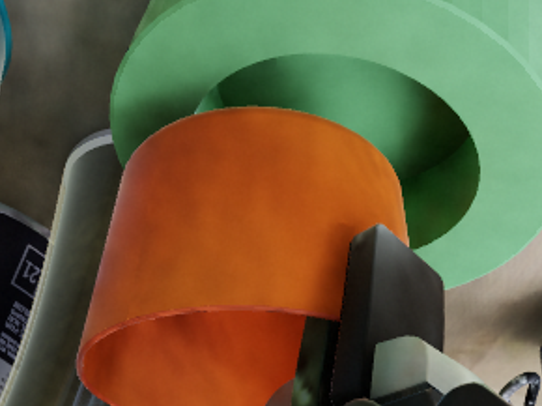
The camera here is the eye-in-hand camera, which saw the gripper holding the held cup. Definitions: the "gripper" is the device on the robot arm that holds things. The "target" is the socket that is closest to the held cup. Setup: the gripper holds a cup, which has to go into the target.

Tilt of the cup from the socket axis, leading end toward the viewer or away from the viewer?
Toward
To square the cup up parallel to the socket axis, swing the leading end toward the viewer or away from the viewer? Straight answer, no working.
Away
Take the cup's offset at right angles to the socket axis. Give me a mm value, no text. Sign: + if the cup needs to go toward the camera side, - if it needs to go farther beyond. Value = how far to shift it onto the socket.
4
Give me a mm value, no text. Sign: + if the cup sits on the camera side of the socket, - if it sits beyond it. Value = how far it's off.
-4
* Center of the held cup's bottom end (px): [263, 183]
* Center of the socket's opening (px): [331, 169]
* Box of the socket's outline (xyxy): [189, 54, 479, 259]
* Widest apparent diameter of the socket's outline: 294 px
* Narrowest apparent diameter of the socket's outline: 201 px
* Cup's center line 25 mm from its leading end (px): [258, 275]
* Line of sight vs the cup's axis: 55.8°
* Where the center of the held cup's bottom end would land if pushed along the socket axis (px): [267, 167]
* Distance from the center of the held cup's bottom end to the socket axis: 16 mm
